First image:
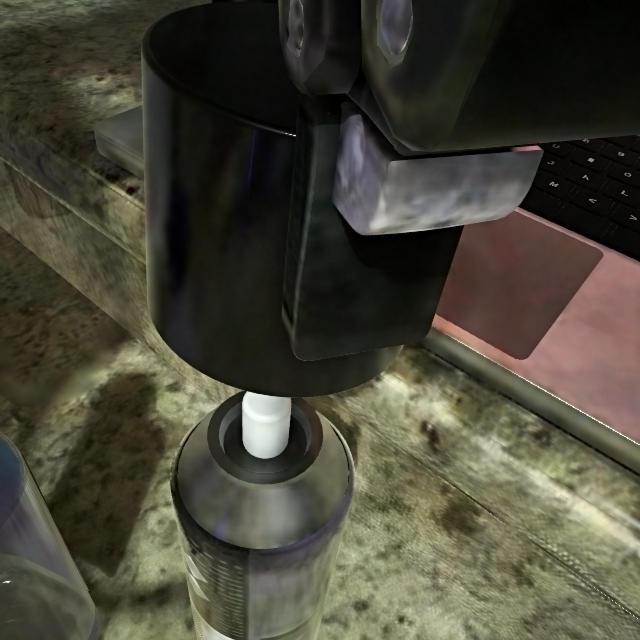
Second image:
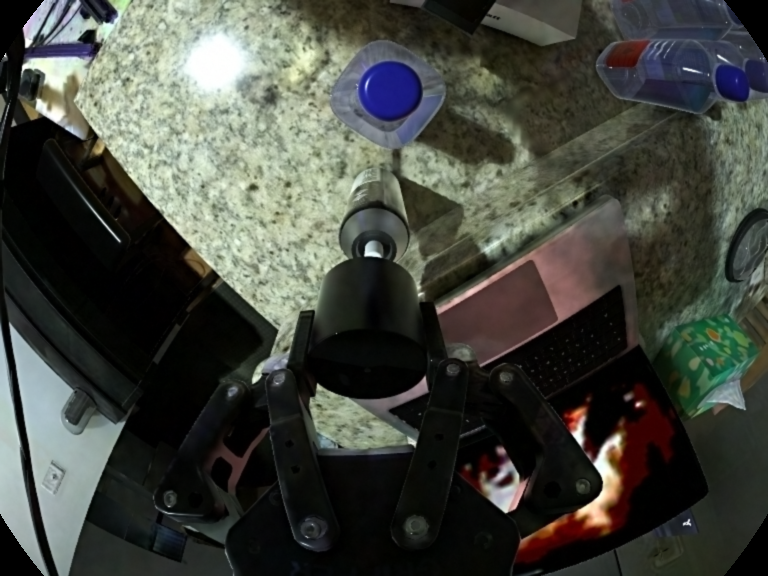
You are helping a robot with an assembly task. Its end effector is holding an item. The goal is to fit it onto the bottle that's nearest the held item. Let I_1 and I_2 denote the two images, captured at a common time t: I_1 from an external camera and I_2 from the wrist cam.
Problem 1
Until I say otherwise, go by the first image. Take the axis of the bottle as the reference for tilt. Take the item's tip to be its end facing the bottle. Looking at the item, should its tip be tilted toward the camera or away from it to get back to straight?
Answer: away

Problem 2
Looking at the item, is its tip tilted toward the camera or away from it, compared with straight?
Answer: toward

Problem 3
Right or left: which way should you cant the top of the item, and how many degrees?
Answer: Left, 4.9 degrees

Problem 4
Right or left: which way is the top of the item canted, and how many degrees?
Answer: Right, 4.9 degrees

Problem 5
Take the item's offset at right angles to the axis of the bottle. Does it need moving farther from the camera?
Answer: Yes.

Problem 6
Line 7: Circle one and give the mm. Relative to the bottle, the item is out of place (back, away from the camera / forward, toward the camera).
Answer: Forward, toward the camera, 1.8 mm
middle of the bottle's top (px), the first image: (267, 399)
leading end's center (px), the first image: (282, 297)
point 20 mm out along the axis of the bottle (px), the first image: (269, 343)
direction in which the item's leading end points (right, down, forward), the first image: [-0.17, 0.73, 0.67]
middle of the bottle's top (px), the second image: (373, 260)
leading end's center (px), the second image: (368, 297)
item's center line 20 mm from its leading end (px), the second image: (368, 324)
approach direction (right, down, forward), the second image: [-0.01, -0.56, 0.83]
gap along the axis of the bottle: 35.7 mm
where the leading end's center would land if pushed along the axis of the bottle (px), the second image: (370, 263)
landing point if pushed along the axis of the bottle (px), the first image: (275, 405)

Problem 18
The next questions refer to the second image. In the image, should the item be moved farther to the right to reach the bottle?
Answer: Yes

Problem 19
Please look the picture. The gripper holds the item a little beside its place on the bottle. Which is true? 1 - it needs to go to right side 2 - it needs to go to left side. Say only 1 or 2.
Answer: 1
